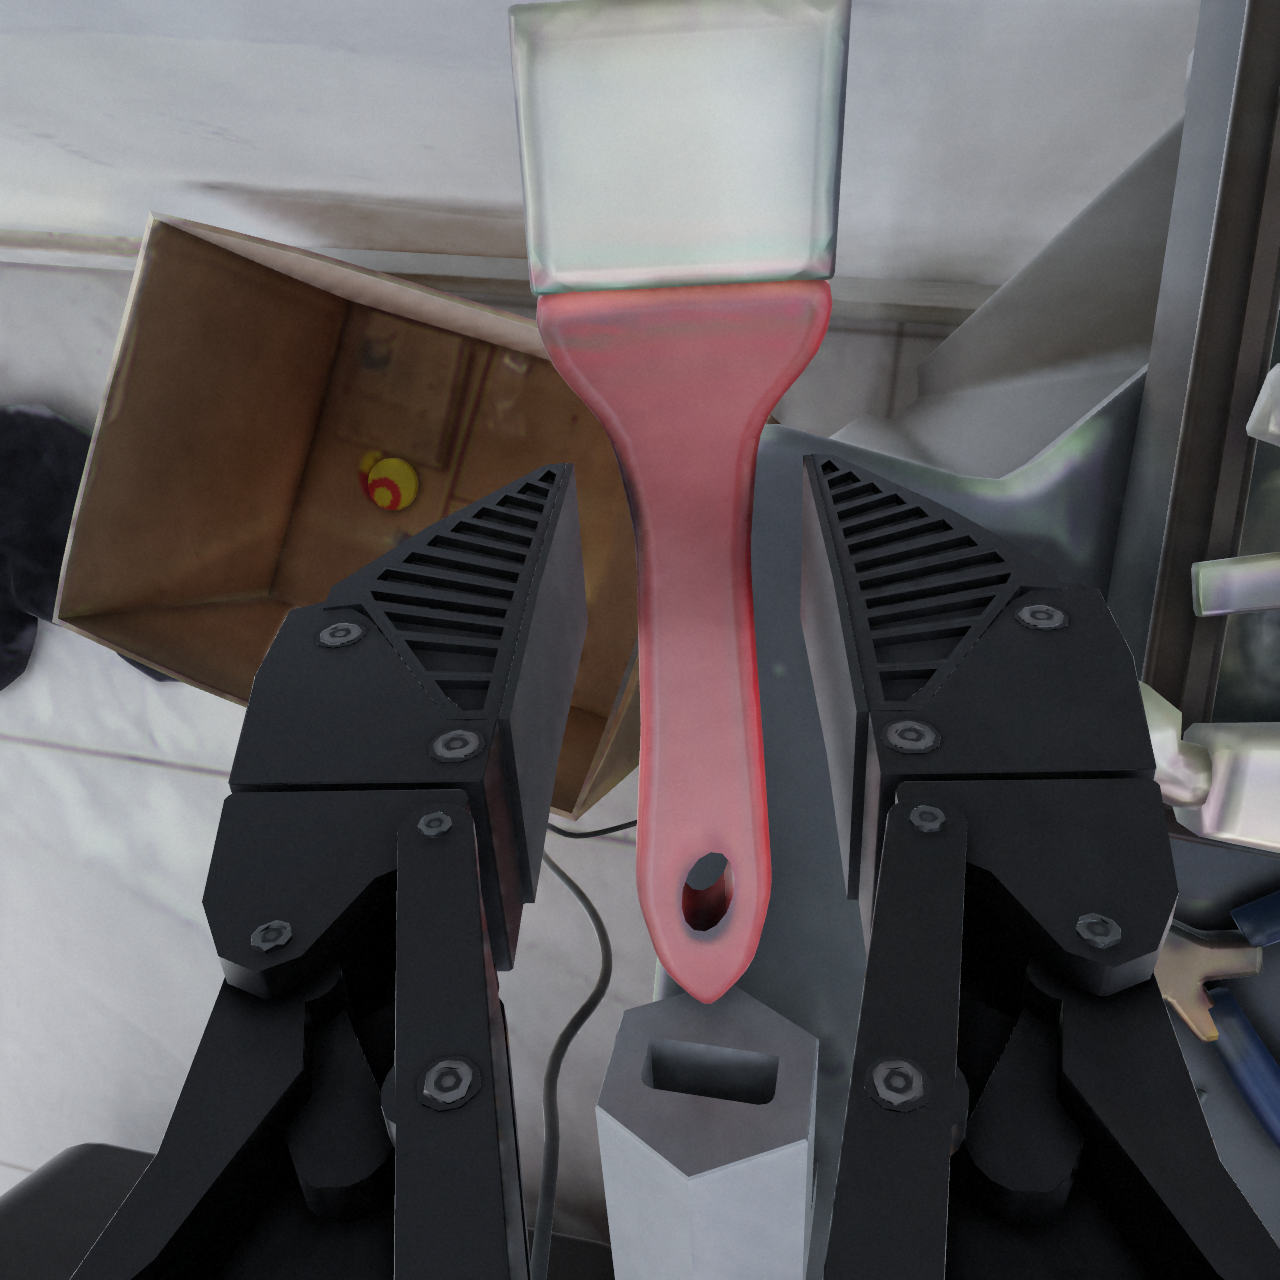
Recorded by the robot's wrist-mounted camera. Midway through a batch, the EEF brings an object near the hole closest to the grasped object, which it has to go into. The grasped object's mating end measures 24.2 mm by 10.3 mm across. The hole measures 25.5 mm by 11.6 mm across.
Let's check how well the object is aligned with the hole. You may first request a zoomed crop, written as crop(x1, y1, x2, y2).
crop(510, 720, 1070, 1280)
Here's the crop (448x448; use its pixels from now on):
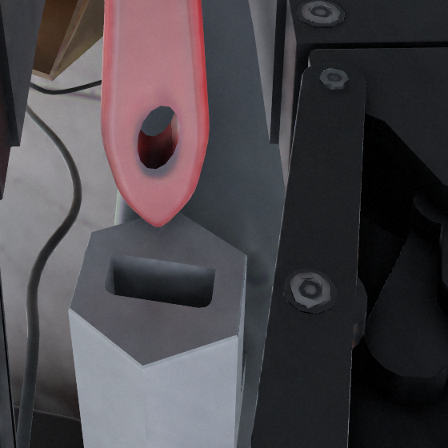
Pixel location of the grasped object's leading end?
(157, 214)
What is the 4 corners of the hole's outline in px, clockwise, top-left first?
(112, 253), (216, 268), (210, 309), (102, 292)
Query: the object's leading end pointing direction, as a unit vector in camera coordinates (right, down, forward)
[0.05, 0.85, 0.52]
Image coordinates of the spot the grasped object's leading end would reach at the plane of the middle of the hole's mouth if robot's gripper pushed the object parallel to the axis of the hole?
(158, 240)
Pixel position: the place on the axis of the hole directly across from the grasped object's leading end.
(158, 253)
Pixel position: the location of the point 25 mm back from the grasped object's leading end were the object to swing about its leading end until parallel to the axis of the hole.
(155, 138)
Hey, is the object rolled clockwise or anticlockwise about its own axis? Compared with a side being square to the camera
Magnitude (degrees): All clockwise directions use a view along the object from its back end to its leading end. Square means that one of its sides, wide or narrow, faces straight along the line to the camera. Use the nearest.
0°
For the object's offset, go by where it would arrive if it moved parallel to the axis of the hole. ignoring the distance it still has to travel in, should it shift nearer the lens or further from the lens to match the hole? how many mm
nearer the lens, 11.6 mm
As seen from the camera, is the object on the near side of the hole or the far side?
far
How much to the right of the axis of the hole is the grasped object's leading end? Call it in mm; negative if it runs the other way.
0.0
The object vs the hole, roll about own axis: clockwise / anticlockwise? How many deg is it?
11° anticlockwise
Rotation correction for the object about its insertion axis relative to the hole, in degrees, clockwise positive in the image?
+11
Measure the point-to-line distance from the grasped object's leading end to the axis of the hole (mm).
11.6
